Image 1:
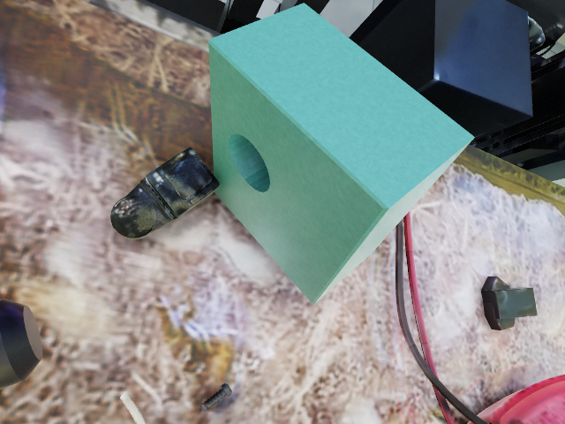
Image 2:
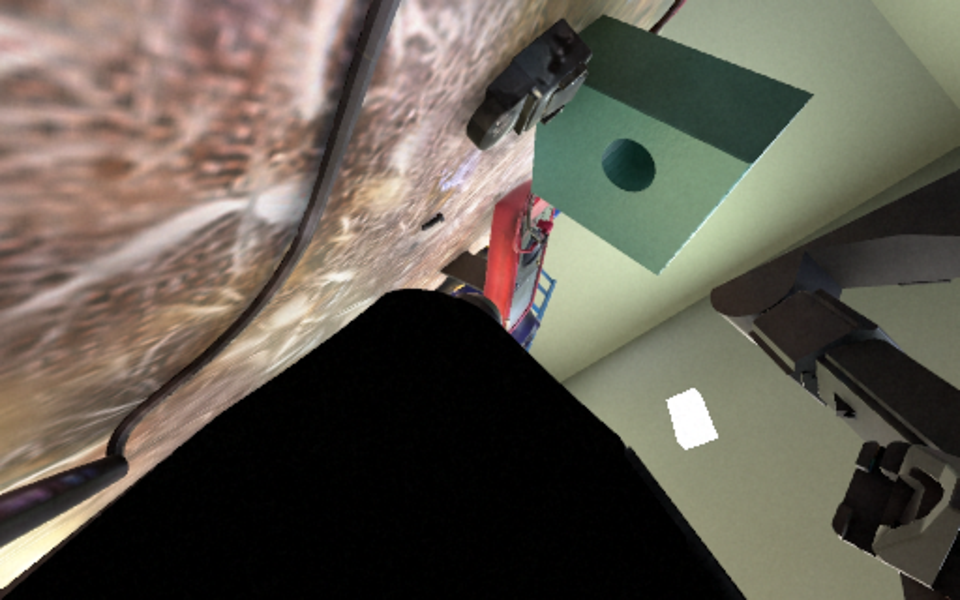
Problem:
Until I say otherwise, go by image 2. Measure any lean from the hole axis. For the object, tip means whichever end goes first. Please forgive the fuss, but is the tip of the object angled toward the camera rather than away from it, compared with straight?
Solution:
No
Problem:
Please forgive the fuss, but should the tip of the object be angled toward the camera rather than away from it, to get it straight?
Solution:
Yes
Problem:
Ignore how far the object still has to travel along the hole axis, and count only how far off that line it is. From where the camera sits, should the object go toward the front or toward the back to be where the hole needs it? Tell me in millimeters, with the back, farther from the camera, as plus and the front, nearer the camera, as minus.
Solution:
-8.4 mm
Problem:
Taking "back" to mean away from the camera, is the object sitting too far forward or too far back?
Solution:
too far back
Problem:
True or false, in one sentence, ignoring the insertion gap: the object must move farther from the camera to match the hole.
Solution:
False, it must not move farther from the camera.
